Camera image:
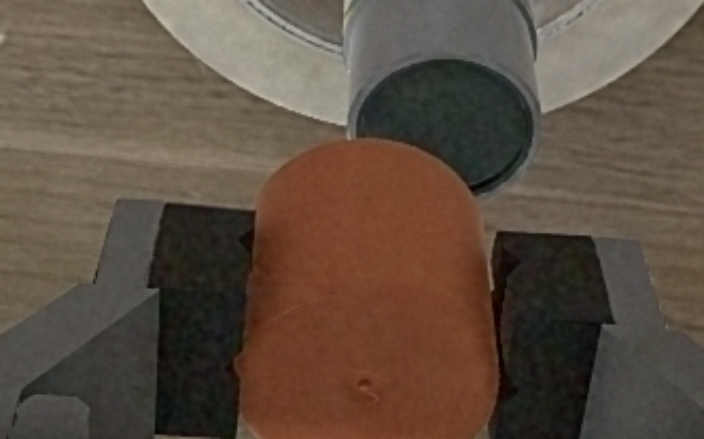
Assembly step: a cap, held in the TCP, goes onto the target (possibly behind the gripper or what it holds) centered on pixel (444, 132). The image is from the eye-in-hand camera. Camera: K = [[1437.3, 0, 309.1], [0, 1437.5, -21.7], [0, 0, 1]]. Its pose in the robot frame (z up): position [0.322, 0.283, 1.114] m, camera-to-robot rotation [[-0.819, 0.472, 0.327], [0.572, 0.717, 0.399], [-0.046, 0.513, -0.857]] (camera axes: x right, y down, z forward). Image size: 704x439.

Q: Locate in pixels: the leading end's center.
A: (365, 236)
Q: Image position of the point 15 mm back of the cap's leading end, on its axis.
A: (364, 325)
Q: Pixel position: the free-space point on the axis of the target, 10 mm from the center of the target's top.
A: (447, 183)
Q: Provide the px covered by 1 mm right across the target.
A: 8.1
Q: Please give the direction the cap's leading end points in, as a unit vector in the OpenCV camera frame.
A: [0.04, -0.46, 0.89]
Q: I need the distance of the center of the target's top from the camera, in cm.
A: 18.1 cm
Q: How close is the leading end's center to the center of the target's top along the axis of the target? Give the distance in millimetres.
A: 20.0 mm
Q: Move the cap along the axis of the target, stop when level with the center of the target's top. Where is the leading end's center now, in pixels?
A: (367, 129)
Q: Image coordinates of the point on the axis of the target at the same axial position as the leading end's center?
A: (450, 240)
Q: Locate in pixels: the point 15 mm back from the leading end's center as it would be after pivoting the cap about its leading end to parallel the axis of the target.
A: (363, 332)
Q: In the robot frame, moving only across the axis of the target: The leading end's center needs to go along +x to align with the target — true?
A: No
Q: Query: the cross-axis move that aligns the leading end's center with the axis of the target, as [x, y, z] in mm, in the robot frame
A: [-7.8, 5.7, 0.0]
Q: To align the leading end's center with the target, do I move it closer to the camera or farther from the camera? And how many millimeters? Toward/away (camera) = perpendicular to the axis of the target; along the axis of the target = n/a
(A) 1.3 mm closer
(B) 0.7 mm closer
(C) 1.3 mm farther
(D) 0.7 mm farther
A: D
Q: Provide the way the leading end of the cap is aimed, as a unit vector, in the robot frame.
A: [0.04, 0.05, -1.00]
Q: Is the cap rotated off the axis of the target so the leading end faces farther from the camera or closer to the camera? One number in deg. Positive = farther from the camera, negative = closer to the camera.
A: 4
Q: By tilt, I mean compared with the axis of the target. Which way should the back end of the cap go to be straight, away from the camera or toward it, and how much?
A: Away from the camera, 4 degrees.
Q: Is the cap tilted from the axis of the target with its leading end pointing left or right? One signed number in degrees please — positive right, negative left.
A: -1
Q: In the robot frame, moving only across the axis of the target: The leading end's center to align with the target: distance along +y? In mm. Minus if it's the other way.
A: 5.7
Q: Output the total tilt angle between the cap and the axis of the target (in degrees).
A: 4
